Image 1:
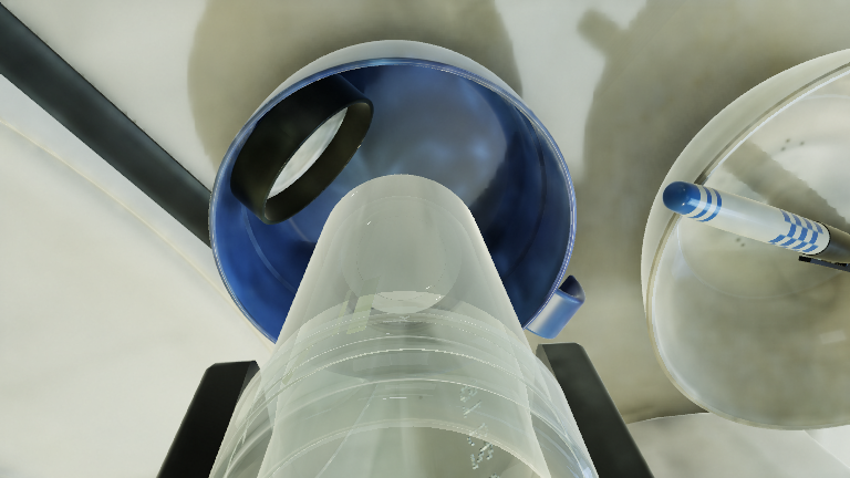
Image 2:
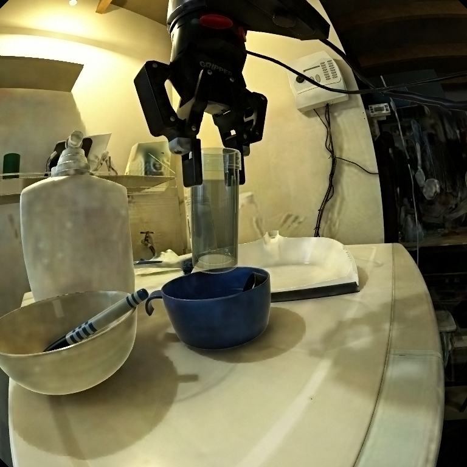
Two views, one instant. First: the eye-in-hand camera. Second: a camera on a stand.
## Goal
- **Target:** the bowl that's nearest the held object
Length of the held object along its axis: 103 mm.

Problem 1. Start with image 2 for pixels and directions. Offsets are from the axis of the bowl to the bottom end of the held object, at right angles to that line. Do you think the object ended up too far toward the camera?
Yes
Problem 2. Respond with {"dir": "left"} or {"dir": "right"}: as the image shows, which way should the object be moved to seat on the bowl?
{"dir": "left"}
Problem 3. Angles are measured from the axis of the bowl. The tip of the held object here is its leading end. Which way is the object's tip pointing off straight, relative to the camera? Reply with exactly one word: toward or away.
away
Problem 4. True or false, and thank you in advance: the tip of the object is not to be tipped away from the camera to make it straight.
True
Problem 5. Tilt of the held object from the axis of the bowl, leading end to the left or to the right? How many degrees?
Left, 6.8 degrees
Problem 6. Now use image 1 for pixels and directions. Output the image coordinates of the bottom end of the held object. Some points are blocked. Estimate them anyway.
[401, 251]
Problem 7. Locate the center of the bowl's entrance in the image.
[395, 243]
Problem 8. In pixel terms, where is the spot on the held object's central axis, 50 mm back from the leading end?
[402, 337]
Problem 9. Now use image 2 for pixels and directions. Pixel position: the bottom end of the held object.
[215, 265]
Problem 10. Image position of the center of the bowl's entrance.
[214, 280]
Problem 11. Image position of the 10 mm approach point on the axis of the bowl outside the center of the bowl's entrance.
[213, 270]
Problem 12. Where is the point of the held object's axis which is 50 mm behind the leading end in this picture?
[214, 211]
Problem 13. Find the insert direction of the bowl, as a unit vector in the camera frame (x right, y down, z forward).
[0.13, 0.99, 0.07]
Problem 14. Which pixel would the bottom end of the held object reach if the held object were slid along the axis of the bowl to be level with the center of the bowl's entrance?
[217, 281]
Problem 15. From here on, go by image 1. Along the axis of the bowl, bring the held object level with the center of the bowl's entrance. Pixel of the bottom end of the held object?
[400, 223]
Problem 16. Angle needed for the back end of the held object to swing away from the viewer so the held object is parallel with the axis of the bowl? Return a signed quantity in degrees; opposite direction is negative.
+11.9
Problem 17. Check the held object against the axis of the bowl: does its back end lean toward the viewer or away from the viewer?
Toward
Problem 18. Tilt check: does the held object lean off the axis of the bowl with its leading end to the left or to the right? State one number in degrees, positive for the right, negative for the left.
+0.5
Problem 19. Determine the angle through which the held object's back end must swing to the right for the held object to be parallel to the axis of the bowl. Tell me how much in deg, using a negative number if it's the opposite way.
+0.5
